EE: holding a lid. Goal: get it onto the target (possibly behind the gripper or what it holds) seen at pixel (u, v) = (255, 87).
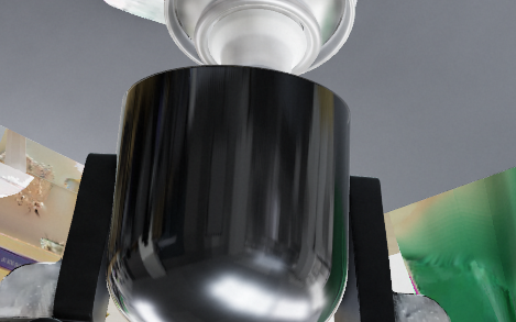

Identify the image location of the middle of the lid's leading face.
(235, 115)

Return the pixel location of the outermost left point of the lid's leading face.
(123, 108)

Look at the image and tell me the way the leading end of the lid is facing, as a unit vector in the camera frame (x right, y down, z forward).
[0.07, -0.94, 0.32]

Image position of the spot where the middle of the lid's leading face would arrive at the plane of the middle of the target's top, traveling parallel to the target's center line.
(237, 84)

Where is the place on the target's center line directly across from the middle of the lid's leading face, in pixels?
(253, 118)

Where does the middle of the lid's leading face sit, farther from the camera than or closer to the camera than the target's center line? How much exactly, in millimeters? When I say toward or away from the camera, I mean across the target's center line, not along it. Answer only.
1 mm closer

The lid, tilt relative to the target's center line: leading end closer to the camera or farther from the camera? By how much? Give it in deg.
15° closer

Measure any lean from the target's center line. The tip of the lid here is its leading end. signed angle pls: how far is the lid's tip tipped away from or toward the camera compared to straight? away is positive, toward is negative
-15°

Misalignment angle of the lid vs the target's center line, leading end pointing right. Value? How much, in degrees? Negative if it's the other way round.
1
